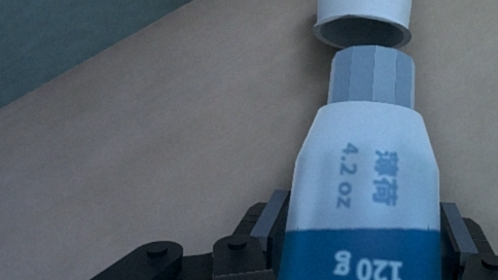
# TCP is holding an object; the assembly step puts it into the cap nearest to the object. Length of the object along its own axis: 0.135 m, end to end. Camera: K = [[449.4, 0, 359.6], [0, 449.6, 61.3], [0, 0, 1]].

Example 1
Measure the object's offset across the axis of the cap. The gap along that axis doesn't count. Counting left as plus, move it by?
5.5 mm
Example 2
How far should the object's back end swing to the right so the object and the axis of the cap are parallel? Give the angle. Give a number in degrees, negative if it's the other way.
0
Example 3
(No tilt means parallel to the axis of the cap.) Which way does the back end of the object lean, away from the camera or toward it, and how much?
Toward the camera, 6 degrees.
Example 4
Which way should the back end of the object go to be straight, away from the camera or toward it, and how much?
Away from the camera, 6 degrees.
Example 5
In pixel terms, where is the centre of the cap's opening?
(361, 35)
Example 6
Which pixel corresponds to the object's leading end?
(373, 63)
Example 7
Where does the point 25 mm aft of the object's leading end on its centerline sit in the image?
(369, 124)
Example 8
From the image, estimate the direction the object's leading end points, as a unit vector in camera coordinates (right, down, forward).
[0.07, -0.91, 0.42]
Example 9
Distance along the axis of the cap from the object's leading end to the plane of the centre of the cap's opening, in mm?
11.6 mm
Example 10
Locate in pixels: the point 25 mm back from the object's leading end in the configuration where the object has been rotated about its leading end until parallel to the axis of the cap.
(369, 126)
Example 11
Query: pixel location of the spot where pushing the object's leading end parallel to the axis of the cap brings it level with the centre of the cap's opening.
(375, 35)
